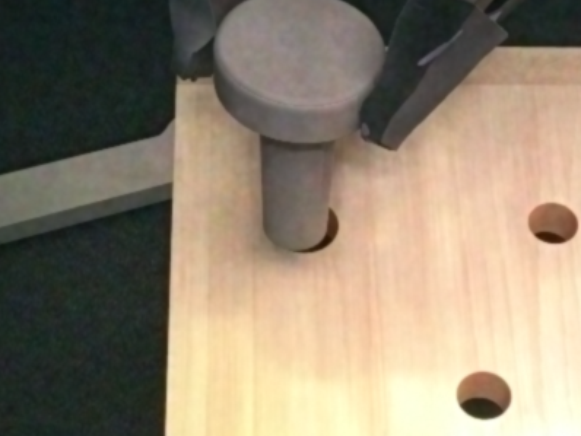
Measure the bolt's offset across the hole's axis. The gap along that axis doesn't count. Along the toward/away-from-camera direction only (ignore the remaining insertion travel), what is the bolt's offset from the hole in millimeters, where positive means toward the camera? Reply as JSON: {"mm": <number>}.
{"mm": 3.6}
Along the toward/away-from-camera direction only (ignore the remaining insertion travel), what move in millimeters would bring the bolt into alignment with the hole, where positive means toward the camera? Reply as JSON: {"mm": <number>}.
{"mm": -3.6}
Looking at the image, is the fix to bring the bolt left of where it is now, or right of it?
The fix is to bring it right.
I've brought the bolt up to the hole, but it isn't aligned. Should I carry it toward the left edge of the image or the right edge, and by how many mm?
The right edge, 2.2 mm
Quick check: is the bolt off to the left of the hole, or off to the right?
It's off to the left.
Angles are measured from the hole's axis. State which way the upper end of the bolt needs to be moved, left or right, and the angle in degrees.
Left, 4 degrees
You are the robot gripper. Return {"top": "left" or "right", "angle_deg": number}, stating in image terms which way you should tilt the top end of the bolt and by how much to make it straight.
{"top": "left", "angle_deg": 4}
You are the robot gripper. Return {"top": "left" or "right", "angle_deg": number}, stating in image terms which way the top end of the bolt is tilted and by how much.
{"top": "right", "angle_deg": 4}
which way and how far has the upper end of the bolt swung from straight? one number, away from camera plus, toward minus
+4°
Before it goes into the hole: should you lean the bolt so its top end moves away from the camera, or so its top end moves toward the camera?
toward
